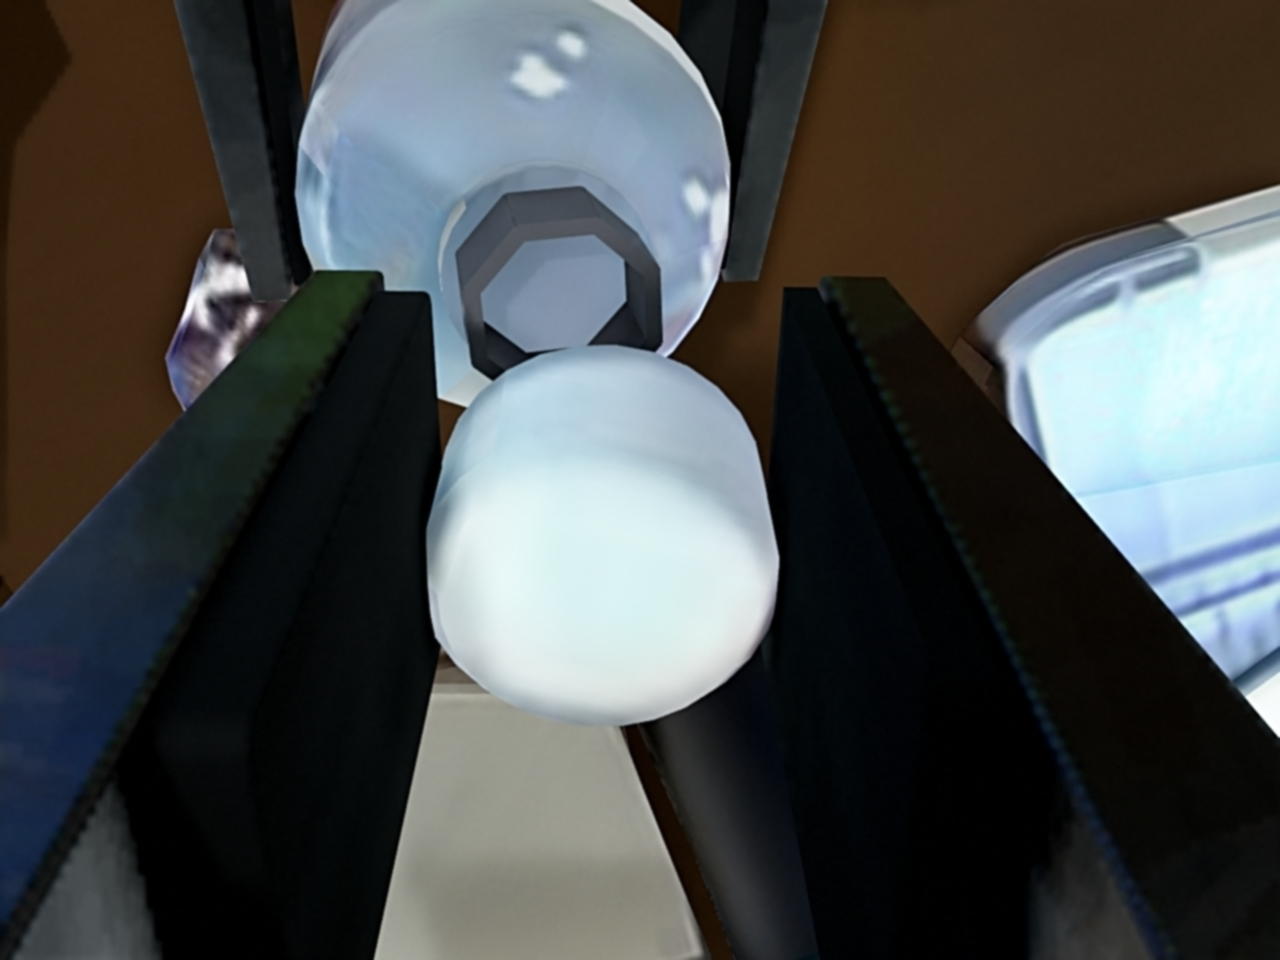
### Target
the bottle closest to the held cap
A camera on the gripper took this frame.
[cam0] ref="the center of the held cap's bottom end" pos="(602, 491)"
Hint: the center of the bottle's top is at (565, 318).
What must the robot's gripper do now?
Tilt the held cap's tail end 11 degrees to the right, pivoting on its leading end. Shift the held cap 1.9 mm to the right and 4.4 mm nearer to the camera. Then push it straight on.
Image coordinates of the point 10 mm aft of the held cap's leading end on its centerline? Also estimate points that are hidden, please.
(600, 576)
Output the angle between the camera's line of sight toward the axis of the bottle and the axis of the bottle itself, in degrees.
23
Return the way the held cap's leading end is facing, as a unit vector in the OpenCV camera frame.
[-0.01, -0.51, 0.86]
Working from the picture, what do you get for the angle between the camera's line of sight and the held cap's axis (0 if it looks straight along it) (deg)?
31
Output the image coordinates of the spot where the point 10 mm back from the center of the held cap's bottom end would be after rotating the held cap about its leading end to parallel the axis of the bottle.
(630, 571)
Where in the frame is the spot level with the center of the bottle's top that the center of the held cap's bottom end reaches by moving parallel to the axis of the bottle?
(560, 372)
